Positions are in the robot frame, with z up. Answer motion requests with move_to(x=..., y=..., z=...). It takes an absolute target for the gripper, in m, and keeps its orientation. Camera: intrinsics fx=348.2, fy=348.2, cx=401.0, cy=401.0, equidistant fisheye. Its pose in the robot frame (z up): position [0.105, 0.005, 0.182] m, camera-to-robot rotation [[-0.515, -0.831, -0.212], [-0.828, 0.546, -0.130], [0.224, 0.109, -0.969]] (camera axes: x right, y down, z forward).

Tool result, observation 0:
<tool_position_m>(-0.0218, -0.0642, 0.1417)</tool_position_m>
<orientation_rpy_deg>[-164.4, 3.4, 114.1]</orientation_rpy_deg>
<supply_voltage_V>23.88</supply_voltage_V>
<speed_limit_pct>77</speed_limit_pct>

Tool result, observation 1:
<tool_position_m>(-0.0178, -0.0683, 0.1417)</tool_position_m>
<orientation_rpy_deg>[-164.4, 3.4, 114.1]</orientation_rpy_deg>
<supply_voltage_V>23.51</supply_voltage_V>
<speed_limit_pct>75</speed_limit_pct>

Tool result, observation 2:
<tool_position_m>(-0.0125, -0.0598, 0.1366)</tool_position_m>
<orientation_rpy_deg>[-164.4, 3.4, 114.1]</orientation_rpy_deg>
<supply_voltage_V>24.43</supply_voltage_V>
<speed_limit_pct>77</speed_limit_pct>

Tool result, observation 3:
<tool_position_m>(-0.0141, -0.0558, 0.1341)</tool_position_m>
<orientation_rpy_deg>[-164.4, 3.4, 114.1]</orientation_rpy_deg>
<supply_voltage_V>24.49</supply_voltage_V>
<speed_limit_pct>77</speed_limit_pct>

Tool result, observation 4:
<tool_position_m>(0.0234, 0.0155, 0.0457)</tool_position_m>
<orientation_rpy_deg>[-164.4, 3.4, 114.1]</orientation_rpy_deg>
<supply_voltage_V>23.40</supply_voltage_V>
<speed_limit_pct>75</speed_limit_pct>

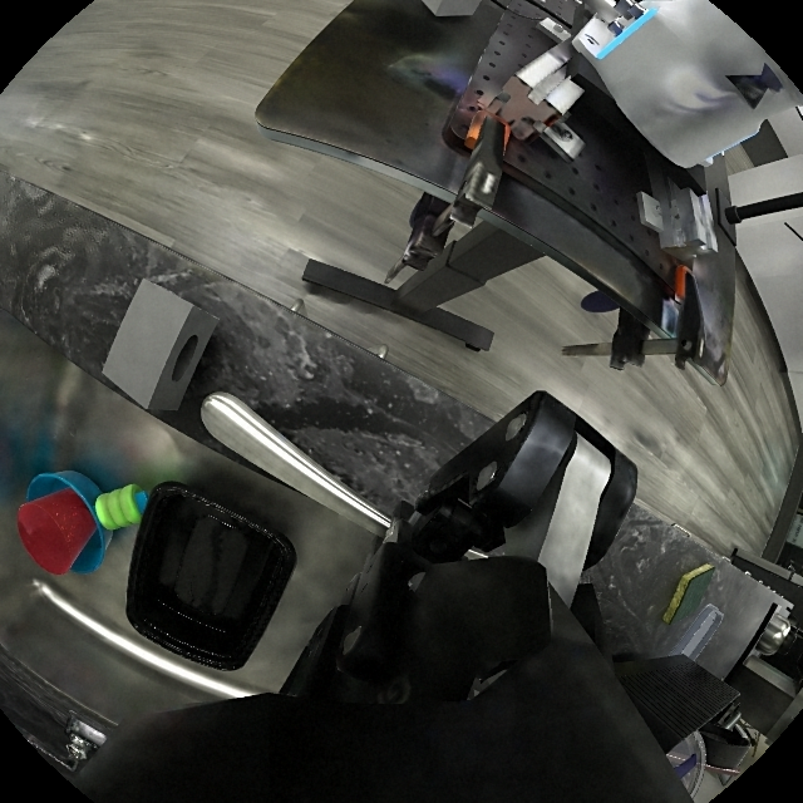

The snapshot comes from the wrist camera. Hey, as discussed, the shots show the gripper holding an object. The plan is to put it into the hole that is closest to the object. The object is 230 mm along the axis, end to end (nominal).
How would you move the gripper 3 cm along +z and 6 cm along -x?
move_to(x=-0.0366, y=0.0155, z=0.0757)
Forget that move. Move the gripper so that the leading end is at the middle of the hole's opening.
move_to(x=0.0430, y=0.0115, z=0.0502)
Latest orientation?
[-164.4, 3.4, 114.1]
